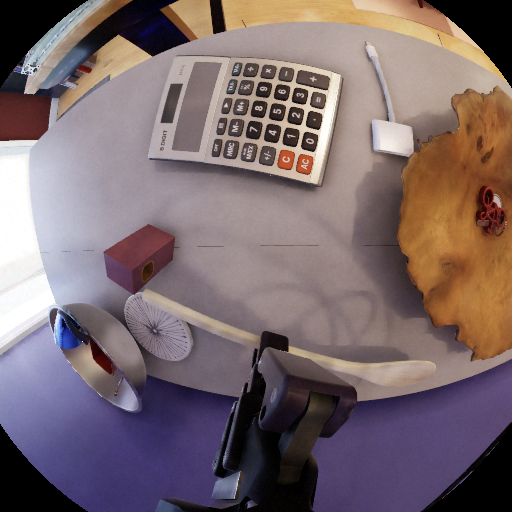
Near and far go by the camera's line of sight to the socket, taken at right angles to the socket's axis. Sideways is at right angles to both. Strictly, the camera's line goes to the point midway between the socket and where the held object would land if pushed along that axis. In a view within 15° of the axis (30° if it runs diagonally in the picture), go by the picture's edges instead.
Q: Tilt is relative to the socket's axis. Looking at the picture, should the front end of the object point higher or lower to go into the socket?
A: higher
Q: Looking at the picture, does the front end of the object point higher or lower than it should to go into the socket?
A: lower
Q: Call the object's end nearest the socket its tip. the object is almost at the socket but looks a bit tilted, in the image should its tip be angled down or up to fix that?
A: its tip should be angled up.
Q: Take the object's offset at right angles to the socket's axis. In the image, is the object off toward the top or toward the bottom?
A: Bottom
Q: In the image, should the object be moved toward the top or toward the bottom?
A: Top
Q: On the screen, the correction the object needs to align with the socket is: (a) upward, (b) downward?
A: (a) upward
